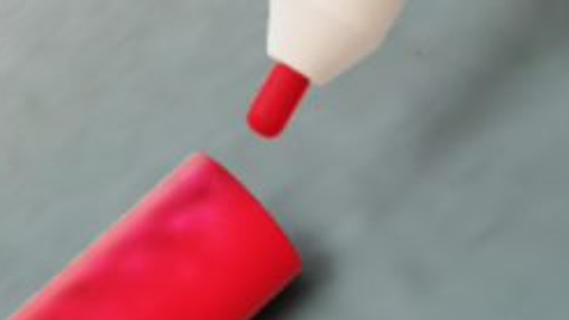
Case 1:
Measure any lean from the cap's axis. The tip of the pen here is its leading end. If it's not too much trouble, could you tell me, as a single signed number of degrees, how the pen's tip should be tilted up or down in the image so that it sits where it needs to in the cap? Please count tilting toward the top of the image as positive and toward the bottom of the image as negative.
+18°
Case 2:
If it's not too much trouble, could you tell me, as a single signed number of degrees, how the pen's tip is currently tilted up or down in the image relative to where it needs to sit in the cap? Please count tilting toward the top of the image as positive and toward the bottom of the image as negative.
-18°
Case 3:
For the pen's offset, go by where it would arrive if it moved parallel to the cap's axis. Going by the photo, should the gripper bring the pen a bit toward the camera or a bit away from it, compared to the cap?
A bit away from the camera, 4.1 mm.
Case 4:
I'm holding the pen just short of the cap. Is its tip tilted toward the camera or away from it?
Away from the camera.
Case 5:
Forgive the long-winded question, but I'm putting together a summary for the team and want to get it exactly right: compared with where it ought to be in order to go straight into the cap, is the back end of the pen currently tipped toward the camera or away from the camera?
Toward
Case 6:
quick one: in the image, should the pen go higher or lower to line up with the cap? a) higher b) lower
b
